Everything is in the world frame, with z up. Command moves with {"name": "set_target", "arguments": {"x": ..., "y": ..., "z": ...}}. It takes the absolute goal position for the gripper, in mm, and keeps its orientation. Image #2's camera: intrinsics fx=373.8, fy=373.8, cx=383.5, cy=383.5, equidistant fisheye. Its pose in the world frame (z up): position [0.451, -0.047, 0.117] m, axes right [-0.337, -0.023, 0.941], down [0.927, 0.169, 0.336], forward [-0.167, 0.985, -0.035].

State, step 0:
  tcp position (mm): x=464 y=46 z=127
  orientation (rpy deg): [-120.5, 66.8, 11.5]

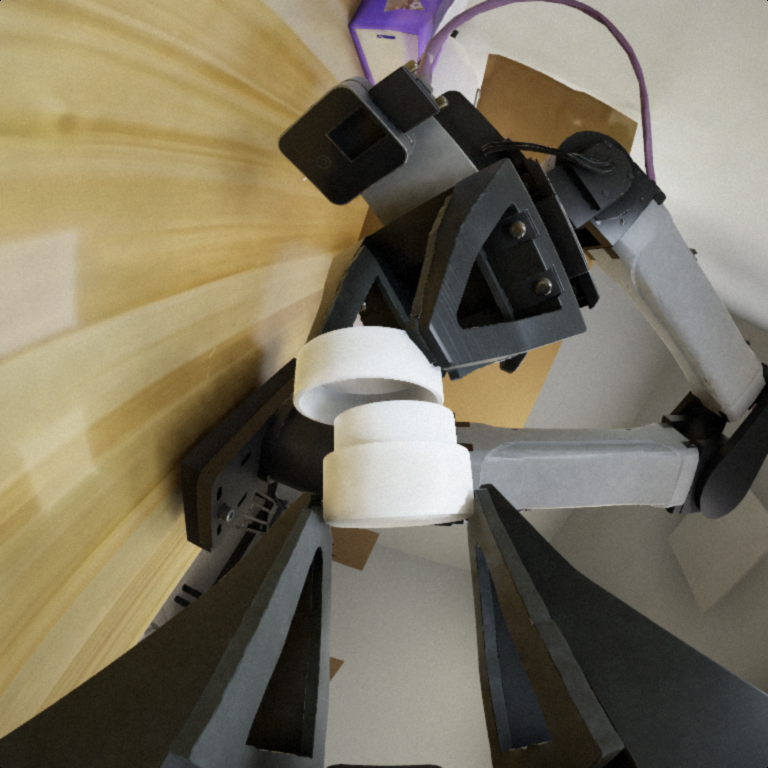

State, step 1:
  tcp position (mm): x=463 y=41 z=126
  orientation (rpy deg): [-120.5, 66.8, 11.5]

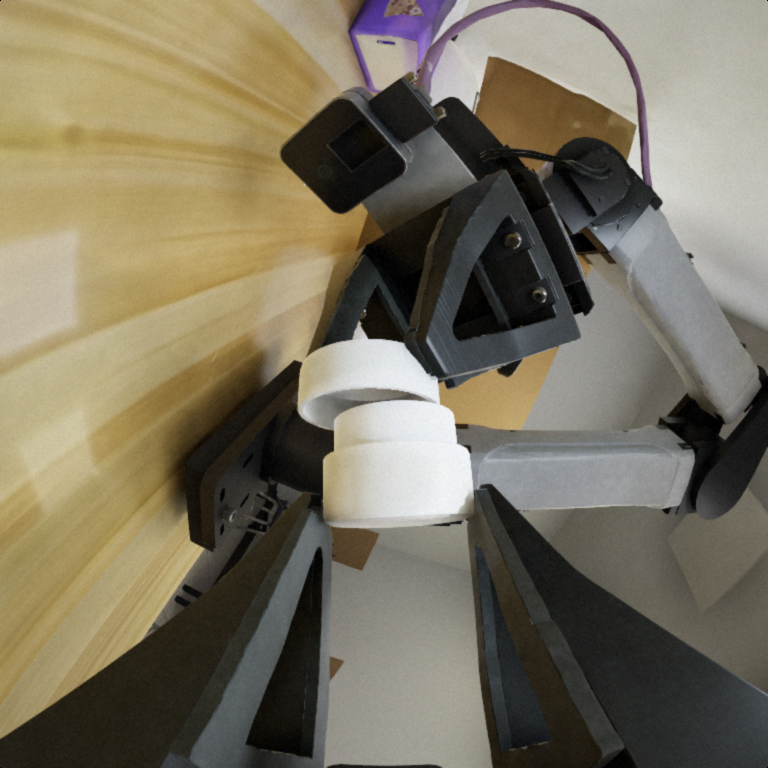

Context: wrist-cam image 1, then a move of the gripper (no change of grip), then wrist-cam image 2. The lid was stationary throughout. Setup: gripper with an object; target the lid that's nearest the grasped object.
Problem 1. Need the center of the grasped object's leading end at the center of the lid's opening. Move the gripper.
{"name": "set_target", "arguments": {"x": 463, "y": 39, "z": 120}}
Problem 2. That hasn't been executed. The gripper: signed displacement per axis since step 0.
x=-1 y=-5 z=-1
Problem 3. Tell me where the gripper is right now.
x=463 y=41 z=126
